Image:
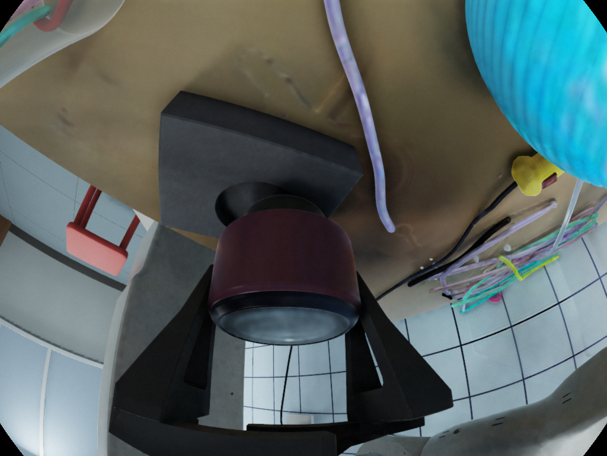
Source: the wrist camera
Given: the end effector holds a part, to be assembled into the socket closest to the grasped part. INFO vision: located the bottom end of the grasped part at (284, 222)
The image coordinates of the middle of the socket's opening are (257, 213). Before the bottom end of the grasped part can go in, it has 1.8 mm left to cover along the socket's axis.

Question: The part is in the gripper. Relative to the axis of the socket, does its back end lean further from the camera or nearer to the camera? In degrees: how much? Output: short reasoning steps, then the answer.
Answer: If it were straight, the part would be seen about 52° from end-on
It's seen about 47° from end-on
Its back end leans 52 - 47 = 5° nearer to the camera, so its leading end points further from the camera
Answer: 5° nearer
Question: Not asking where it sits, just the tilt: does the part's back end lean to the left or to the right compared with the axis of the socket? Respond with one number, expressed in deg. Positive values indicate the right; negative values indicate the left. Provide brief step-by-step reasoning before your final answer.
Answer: Leading end at (284, 222)
50 mm back along its center line: (283, 301)
If it were straight, that would be at (283, 303)
The difference has a component of 0.0 px to the left
At about 2.09 px/mm, that's 0.0 / 2.09 = 0.0 mm
Its back end leans asin(0.0 / 50) = 0° that way
Answer: 0
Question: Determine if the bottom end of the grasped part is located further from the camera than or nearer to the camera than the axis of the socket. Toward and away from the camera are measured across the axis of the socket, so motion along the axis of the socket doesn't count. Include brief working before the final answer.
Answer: Leading end at (284, 222), socket at (257, 213)
Gap along the axis ≈ 1.8 mm
Pushed straight in, it lands at (284, 219)
Its miss has a component of 4.5 px further from the camera
Scale that way ≈ 1.09 px/mm
Offset = 4.5 / 1.09 = 4.1 mm
Answer: Further
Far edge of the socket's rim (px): (258, 238)
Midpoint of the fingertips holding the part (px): (283, 273)
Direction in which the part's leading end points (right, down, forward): [-0.04, -0.75, 0.66]
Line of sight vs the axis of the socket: 50°
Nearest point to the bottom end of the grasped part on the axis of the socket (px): (257, 216)
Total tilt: 4°
